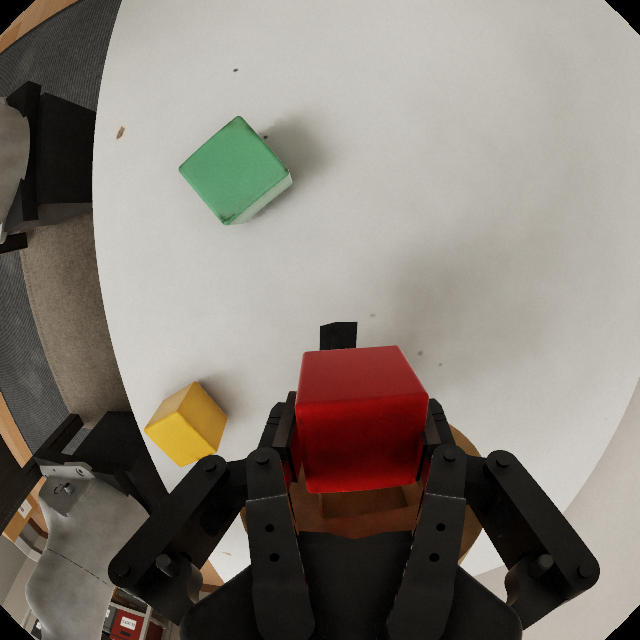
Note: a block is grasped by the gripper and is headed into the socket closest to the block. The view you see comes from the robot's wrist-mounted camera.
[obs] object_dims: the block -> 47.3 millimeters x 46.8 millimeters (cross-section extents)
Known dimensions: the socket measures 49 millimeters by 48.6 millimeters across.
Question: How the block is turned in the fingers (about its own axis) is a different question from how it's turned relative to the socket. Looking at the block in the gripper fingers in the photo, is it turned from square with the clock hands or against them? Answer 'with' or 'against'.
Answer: against
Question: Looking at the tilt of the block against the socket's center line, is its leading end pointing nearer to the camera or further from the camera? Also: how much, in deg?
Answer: nearer, 2°
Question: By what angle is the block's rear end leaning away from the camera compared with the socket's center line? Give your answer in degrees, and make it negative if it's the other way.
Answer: 2
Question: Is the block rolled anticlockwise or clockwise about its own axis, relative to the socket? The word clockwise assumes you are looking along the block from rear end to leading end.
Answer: clockwise
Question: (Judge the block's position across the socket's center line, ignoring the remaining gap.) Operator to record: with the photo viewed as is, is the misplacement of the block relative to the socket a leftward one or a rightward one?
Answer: Leftward
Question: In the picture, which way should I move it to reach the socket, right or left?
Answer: right
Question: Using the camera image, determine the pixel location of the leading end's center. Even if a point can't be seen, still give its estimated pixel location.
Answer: (357, 455)
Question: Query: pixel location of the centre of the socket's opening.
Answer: (365, 474)
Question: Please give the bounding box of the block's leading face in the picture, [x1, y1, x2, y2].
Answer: [307, 422, 416, 495]
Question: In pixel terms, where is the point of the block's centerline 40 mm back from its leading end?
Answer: (357, 385)
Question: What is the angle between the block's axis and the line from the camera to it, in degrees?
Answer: 46°
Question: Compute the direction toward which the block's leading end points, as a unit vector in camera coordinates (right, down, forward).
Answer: [0.07, 0.95, 0.30]
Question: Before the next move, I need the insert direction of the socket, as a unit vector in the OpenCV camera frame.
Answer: [0.09, 0.94, 0.33]
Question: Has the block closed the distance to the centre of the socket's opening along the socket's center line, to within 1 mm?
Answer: no
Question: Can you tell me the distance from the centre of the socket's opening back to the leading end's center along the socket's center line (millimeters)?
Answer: 15.2 mm
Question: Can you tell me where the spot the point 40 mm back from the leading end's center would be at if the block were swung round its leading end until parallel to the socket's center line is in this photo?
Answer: (355, 387)
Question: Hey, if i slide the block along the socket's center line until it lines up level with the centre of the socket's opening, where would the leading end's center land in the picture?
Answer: (357, 475)
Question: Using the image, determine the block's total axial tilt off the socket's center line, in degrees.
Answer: 2°
